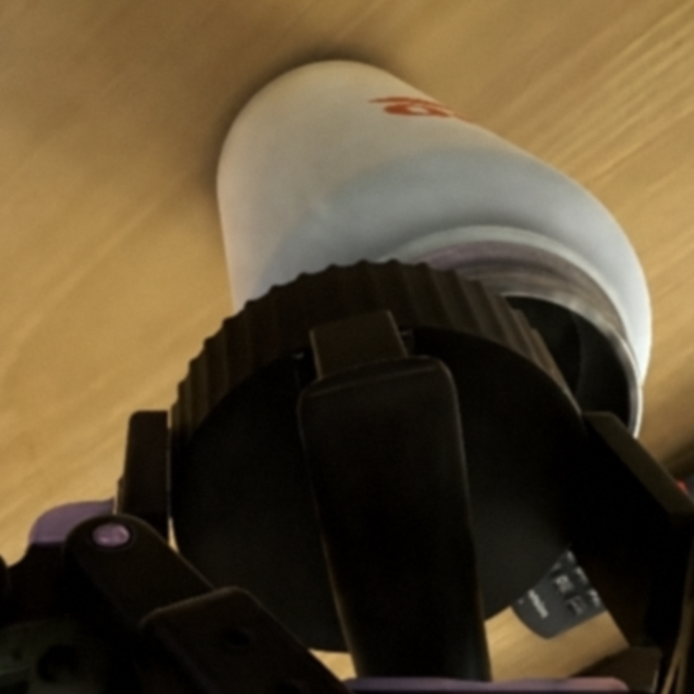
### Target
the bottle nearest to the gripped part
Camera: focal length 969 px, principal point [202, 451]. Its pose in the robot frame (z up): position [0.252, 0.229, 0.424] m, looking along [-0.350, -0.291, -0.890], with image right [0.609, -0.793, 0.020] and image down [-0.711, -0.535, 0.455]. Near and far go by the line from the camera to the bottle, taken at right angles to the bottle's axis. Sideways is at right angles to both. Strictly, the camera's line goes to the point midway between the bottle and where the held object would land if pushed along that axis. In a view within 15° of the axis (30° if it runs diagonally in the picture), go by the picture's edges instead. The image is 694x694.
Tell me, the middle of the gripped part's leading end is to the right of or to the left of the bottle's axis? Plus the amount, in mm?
Left, 21.3 mm
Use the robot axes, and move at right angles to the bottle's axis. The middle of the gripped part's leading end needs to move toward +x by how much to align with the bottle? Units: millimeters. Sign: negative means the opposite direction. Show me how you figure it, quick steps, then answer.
Move to the right ≈ 21.3 mm, along [0.92, -0.39, 0.00]
Move further from the camera ≈ 17.0 mm, along [-0.39, -0.92, 0.00]
x: 21.3 × 0.92 + 17.0 × -0.39 = 13.0 mm
So: 13.0
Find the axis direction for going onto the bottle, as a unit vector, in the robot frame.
[0.00, 0.00, -1.00]
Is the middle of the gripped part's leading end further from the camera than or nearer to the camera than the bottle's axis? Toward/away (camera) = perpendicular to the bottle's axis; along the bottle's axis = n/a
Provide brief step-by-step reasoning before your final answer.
Leading end at [360, 435], bottle at [490, 430]
Gap along the axis ≈ 10.4 mm
Pushed straight on, it lands at [351, 411]
Its miss has a component of 78.9 px nearer to the camera
Scale that way ≈ 4.65 px/mm
Offset = 78.9 / 4.65 = 17.0 mm
So: Nearer
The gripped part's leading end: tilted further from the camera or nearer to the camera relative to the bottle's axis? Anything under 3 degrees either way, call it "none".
Nearer
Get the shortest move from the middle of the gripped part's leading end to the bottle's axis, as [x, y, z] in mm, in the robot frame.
[13.0, -23.9, 0.0]
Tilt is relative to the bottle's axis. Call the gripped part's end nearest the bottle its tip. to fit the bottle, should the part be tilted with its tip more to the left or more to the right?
left
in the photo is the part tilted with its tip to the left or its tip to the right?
right
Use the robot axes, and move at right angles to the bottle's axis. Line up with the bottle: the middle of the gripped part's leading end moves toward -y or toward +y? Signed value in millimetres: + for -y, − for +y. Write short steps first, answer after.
Move to the right ≈ 21.3 mm, along [0.92, -0.39, 0.00]
Move further from the camera ≈ 17.0 mm, along [-0.39, -0.92, 0.00]
y: 21.3 × -0.39 + 17.0 × -0.92 = -23.9 mm
So: 23.9
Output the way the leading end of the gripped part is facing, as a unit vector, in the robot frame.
[0.13, 0.10, -0.99]
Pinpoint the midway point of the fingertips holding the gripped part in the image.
[359, 443]
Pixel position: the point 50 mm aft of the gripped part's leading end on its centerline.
[414, 647]
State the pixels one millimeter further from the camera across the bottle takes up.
4.5
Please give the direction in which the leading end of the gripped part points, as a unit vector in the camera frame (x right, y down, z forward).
[-0.02, -0.59, 0.80]
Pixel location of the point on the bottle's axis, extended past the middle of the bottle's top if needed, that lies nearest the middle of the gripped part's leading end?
[506, 455]
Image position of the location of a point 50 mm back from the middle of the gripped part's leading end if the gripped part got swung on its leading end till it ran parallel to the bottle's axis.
[422, 602]
